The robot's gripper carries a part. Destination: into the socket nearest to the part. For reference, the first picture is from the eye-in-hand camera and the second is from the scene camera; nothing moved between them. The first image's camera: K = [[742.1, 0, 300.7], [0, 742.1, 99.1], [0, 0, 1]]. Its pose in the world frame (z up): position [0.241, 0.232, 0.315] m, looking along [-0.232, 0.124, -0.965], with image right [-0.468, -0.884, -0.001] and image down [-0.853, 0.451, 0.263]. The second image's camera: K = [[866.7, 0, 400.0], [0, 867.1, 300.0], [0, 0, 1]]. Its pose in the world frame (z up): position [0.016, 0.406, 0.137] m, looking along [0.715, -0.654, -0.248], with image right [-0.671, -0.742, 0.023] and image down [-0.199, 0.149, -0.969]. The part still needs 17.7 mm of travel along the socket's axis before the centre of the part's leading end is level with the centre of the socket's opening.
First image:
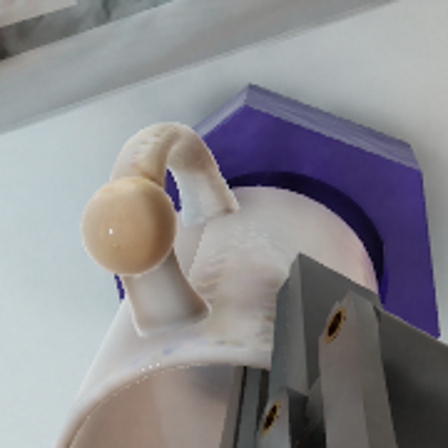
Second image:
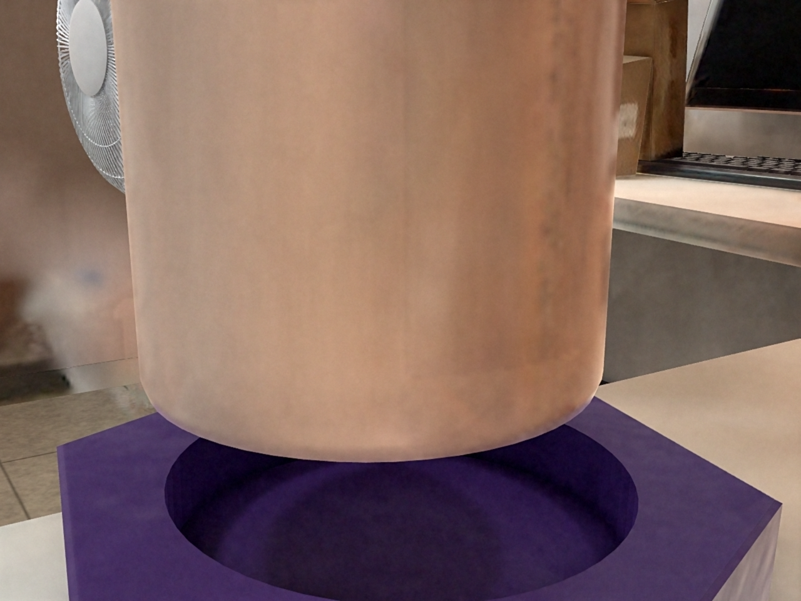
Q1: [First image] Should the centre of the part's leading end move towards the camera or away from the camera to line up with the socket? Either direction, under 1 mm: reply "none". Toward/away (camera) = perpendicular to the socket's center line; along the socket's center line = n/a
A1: away

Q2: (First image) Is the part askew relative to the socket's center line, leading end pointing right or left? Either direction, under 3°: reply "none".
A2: none

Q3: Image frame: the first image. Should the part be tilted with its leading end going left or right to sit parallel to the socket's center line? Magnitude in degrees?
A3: left, 1°

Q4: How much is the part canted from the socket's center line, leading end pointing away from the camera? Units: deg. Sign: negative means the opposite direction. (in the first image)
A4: 0
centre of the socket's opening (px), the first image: [274, 278]
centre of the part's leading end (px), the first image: [258, 292]
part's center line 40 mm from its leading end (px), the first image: [248, 361]
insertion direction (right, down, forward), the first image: [0.00, -0.26, 0.96]
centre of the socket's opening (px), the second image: [401, 470]
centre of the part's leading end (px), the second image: [373, 374]
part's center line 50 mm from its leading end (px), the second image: [371, 95]
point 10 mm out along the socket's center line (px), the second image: [403, 420]
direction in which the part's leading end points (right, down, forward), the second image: [0.00, 0.97, 0.25]
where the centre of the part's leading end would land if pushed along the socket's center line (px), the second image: [371, 463]
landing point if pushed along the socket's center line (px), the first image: [261, 268]
